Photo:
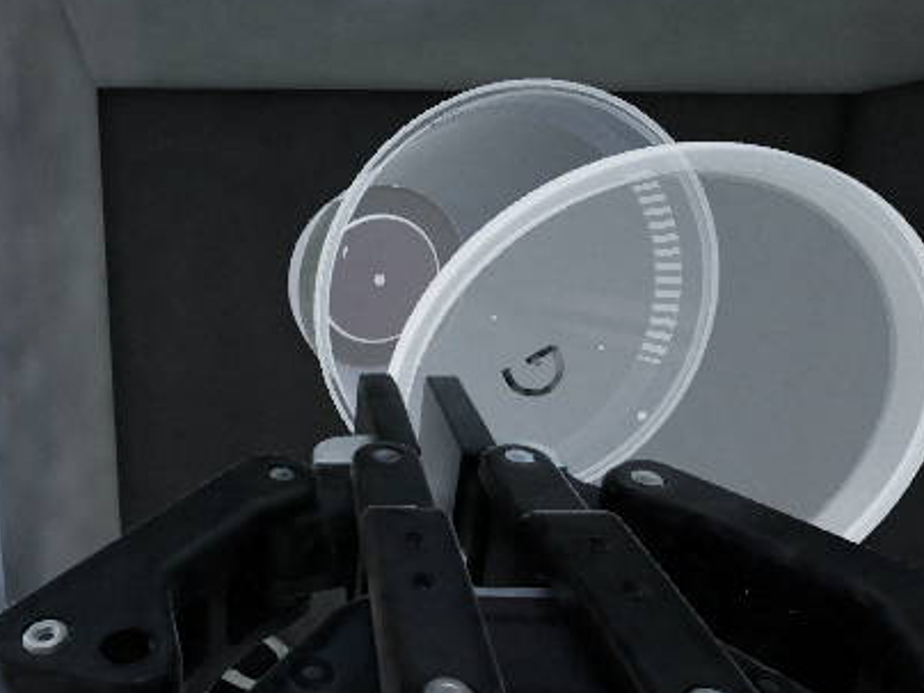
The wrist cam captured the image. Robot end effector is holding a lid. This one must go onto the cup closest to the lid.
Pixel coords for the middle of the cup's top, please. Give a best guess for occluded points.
(522, 306)
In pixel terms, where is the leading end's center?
(641, 413)
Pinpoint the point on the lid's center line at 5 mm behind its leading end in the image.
(651, 422)
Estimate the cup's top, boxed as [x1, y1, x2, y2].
[315, 78, 719, 506]
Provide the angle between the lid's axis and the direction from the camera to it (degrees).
33.8°
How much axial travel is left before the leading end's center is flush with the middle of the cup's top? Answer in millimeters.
43.5 mm
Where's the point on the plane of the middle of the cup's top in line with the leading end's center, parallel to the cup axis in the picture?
(545, 379)
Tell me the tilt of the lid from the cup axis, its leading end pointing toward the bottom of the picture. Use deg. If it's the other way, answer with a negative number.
-11.4
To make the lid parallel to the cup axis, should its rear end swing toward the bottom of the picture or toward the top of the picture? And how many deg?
up, 11.4°
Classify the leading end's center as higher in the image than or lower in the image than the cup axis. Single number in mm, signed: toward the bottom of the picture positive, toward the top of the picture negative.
+17.5
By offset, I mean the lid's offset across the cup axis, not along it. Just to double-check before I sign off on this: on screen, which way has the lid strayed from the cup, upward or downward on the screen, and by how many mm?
Downward, 17.5 mm
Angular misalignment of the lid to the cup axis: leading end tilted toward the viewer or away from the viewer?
away
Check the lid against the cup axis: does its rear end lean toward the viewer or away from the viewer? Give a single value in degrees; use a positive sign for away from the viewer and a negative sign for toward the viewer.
-5.5
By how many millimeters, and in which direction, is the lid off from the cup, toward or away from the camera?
13.7 mm away from the camera
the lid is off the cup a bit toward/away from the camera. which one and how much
away, 13.7 mm
